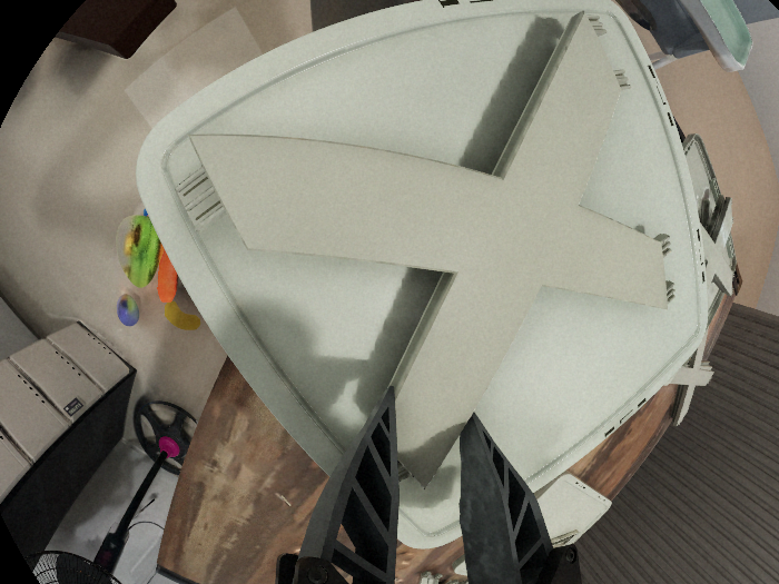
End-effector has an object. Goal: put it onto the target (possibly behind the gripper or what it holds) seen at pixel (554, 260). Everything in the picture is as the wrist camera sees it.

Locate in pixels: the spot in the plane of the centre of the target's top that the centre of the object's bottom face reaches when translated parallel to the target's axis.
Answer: (498,232)
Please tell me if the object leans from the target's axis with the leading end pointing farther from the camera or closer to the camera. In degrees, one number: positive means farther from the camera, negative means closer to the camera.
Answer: -2
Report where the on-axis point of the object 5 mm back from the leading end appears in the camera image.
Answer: (518,233)
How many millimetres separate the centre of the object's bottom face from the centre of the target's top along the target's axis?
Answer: 8.9 mm
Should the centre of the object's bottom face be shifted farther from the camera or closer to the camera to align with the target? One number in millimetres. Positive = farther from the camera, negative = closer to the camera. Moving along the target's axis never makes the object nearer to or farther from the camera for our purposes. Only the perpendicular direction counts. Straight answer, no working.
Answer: 27.8
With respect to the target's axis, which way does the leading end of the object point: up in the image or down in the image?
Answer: up
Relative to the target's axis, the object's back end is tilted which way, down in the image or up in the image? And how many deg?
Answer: down, 3°
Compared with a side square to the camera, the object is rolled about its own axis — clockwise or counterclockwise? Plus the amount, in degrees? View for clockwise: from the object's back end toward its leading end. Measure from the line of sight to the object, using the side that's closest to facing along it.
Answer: counterclockwise, 31°
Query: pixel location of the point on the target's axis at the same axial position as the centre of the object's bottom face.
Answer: (568,263)
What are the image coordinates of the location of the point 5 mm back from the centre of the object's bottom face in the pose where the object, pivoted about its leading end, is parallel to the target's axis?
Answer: (517,233)
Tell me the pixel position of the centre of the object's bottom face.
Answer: (510,232)
